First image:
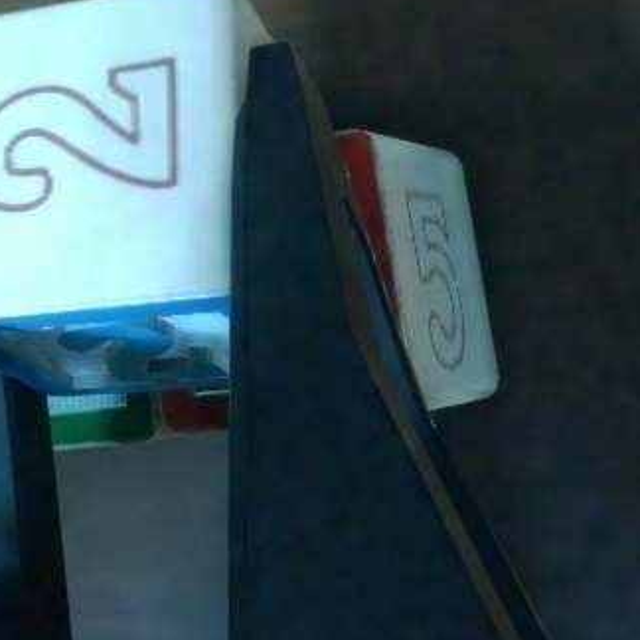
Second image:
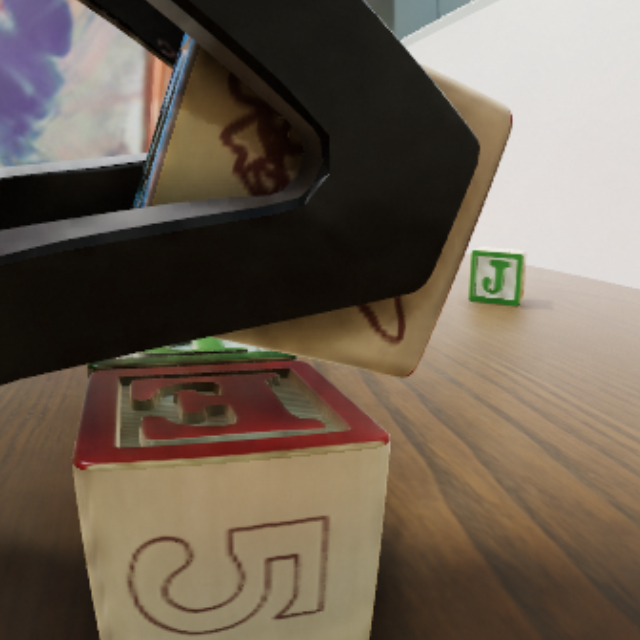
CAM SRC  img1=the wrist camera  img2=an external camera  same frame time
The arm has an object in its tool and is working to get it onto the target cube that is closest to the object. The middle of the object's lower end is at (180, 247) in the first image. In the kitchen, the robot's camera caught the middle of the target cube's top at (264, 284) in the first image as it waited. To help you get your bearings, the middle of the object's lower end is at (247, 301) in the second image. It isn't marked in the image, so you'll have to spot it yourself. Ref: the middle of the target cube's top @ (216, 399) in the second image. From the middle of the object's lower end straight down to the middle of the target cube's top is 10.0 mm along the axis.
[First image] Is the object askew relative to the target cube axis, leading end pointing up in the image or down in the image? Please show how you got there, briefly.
Leading end at (180, 247)
20 mm back along its center line: (114, 183)
If it were straight, that would be at (79, 243)
The difference has a component of 60.8 px up in the image
At about 10.7 px/mm, that's 60.8 / 10.7 = 5.7 mm
Its back end leans asin(5.7 / 20) = 17° that way, so its leading end points down in the image
Final answer: down
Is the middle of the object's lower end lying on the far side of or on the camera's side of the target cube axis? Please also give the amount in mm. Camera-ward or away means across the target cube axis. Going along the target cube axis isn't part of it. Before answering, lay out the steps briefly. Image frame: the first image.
The first image: leading end at (180, 247), target cube at (264, 284)
The second image: leading end at (247, 301), target cube at (216, 399)
Let g be the gap along the axis, d the offset away from the first image's camera, and s the offset downward in the first image
s ≈ -3.6 mm
In the first image it looks 8.7 mm out along the axis: 0.42 g + 0.91 d + 0.02 s = 8.7
In the second image it looks 11.1 mm out along the axis: 0.94 g + 0.33 d = 11.1
Solving: g = 10.1 mm, d = 5.0 mm
Final answer: far side, 5.0 mm
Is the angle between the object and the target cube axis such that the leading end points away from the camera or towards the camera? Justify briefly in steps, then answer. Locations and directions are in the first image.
Leading end at (180, 247)
20 mm back along its center line: (114, 183)
If it were straight, that would be at (79, 243)
The difference has a component of 27.7 px towards the camera
At about 9.01 px/mm, that's 27.7 / 9.01 = 3.1 mm
Its back end leans asin(3.1 / 20) = 9° that way, so its leading end points away from the camera
Final answer: away
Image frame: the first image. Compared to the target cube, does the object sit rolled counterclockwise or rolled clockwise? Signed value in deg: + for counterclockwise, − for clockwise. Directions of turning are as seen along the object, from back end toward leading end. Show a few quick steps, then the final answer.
Across its leading end, its midline runs from (52, 261) to (317, 233)
Matched to the target cube, that would run from (52, 262) to (317, 232)
So it's rolled about 0°
Final answer: 0
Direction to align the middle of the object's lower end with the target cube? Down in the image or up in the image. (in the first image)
down
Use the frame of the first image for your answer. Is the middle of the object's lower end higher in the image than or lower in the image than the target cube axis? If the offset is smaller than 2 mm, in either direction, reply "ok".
higher
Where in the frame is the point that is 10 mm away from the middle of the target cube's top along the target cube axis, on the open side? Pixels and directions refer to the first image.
(222, 284)
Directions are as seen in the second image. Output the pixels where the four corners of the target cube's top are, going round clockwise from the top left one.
(87, 368), (307, 357), (402, 439), (66, 467)
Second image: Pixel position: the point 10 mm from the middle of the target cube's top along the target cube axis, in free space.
(215, 309)
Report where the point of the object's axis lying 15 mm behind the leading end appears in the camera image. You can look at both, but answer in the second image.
(288, 176)
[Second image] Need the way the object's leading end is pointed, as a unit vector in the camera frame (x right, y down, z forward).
[-0.31, 0.89, 0.32]
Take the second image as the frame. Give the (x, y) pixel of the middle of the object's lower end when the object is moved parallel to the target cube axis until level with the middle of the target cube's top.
(247, 384)
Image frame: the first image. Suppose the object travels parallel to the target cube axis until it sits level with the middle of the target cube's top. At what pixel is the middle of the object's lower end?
(222, 250)
